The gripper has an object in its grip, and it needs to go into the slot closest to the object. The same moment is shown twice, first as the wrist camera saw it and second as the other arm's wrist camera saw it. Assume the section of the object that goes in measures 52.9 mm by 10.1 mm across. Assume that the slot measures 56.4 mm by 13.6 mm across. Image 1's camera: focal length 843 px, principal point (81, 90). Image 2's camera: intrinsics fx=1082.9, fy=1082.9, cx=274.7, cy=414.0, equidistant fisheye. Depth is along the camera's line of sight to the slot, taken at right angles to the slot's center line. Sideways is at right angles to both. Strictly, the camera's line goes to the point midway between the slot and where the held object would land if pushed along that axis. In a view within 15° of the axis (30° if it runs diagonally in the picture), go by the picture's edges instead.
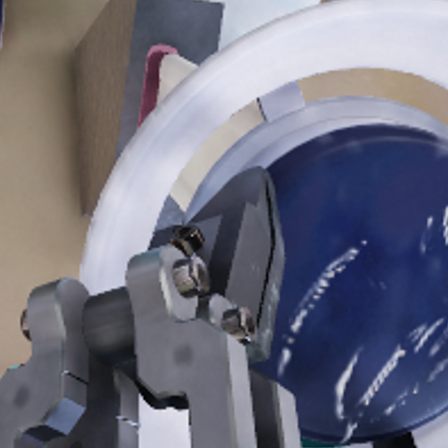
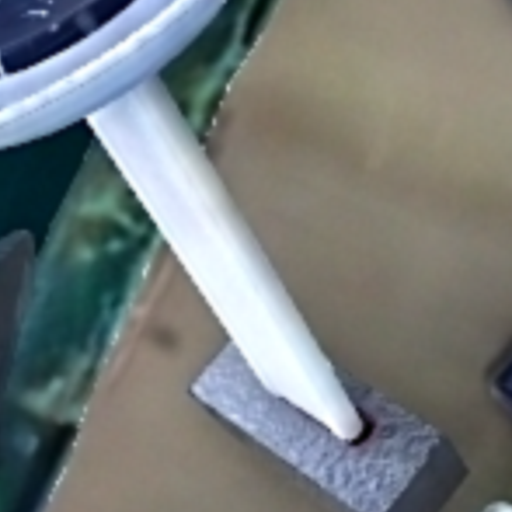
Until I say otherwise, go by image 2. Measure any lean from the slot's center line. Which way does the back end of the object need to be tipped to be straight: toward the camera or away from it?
The back end needs to be tipped toward the camera.
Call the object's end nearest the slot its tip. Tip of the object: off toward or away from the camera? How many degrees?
Toward, 5°
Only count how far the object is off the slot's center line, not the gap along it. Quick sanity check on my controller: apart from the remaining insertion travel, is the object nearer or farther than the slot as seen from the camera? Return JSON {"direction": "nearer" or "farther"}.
{"direction": "nearer"}
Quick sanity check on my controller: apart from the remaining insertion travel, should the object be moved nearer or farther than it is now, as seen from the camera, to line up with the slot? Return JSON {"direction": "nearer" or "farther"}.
{"direction": "farther"}
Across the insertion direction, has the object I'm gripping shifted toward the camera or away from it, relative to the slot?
It has shifted toward the camera.
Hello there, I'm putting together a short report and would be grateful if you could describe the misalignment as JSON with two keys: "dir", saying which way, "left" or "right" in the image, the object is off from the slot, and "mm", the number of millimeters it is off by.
{"dir": "left", "mm": 2}
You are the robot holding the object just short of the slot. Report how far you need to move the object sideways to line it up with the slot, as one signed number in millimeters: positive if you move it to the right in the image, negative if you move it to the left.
+2 mm
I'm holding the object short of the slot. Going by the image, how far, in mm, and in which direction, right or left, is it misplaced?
2 mm, left
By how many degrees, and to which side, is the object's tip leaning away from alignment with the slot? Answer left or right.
5 degrees, left
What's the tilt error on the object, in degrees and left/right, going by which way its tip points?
5° left
